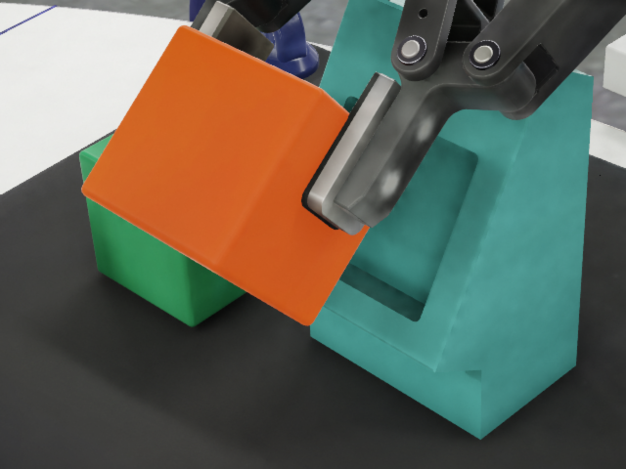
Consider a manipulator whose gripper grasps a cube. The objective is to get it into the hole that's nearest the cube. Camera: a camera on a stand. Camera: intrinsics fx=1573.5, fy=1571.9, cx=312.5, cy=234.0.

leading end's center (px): [292, 210]
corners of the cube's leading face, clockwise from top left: [273, 98], [409, 165], [311, 330], [181, 252]
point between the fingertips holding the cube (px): [242, 189]
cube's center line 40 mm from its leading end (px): [216, 155]
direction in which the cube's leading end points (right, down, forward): [0.46, 0.32, 0.83]
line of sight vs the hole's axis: 37 degrees
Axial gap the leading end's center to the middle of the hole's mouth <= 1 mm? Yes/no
no
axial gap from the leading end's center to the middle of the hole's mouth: 3.81 cm
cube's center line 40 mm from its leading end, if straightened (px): [187, 202]
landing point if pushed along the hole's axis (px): [378, 216]
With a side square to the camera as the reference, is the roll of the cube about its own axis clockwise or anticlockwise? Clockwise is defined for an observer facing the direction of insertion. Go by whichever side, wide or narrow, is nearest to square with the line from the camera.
anticlockwise
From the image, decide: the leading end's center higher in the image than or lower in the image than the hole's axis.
lower
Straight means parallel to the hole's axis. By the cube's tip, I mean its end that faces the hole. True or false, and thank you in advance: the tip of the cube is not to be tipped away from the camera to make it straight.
True
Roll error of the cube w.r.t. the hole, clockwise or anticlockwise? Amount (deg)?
0 degrees
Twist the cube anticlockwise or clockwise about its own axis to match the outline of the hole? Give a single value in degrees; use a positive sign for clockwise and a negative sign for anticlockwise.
0
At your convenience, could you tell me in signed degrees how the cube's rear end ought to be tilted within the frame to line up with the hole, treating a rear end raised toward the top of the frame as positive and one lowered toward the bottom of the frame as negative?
-18°
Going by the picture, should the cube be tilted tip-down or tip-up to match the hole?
tip-up
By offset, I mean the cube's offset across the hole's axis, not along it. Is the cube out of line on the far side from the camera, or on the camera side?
On the far side from the camera, 1.2 mm.
